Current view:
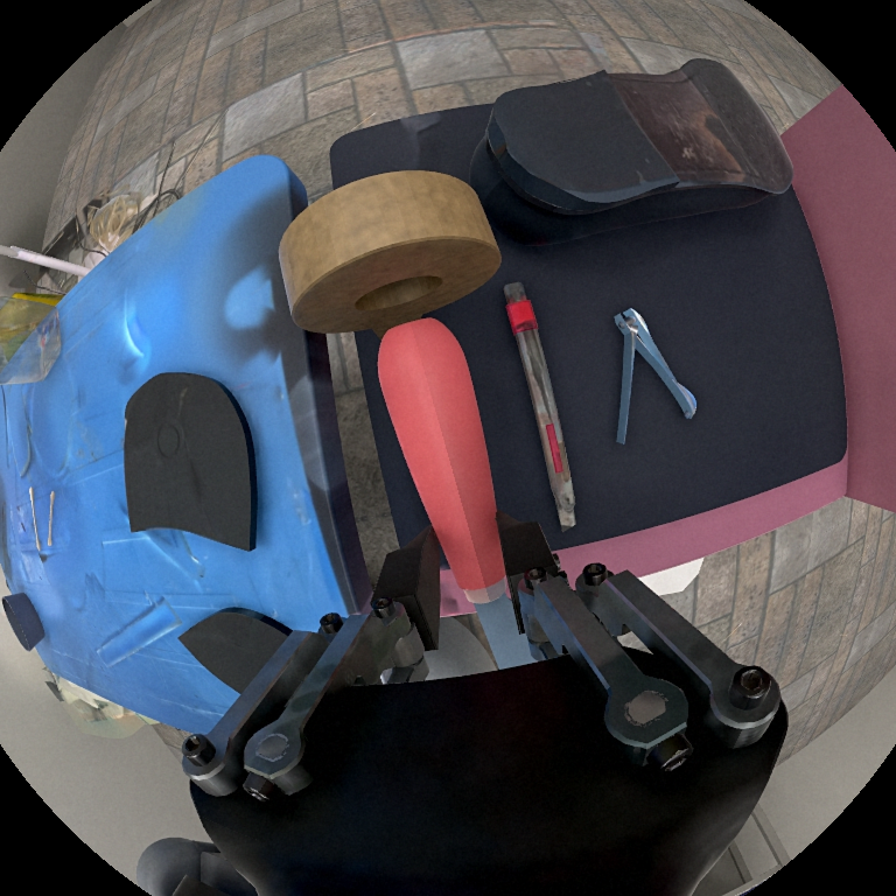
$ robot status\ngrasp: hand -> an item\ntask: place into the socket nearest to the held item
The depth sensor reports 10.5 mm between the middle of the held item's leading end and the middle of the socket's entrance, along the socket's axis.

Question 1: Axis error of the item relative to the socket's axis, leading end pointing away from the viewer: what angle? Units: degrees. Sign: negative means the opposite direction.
-5

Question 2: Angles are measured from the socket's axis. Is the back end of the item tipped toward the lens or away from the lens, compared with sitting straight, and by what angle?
Away from the lens, 5°

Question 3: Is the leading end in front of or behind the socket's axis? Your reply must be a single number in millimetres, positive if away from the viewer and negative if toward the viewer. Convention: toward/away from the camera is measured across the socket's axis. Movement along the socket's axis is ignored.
5

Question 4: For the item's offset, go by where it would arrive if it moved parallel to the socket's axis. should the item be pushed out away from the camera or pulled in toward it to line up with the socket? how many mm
pulled in toward the camera, 5 mm

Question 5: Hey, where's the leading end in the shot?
(409, 323)

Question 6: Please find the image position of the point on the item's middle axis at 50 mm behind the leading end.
(449, 457)

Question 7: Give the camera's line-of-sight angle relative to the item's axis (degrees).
80°

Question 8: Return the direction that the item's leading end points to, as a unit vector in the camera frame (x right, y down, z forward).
[-0.29, -0.94, -0.18]

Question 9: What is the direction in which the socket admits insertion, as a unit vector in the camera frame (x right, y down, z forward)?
[-0.29, -0.95, -0.10]
